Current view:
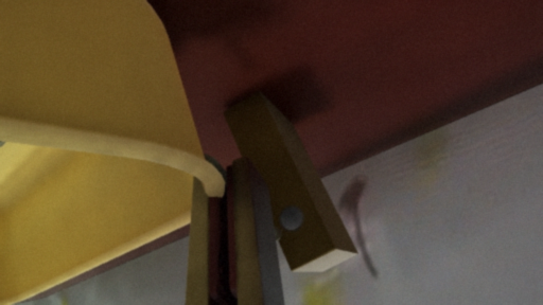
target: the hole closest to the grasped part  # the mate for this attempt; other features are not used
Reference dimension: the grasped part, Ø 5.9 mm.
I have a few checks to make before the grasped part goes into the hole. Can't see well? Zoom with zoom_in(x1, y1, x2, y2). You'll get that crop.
zoom_in(210, 180, 320, 290)
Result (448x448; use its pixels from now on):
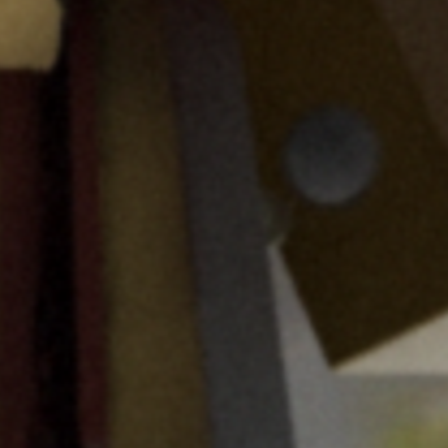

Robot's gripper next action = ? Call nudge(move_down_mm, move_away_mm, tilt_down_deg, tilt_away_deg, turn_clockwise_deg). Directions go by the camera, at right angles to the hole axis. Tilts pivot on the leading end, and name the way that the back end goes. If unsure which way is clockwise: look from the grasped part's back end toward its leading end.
nudge(-8.0, -0.4, 17, -6, 0)

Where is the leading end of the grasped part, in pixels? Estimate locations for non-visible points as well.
[264, 221]

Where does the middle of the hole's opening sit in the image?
[331, 156]

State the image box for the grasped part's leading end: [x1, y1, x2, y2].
[235, 193, 293, 251]

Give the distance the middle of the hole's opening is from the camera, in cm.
18.1 cm

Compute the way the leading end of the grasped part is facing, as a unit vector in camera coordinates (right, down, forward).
[0.34, 0.53, 0.77]

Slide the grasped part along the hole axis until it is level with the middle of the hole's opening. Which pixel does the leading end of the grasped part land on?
[306, 231]

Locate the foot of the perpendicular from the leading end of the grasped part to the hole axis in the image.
[290, 142]
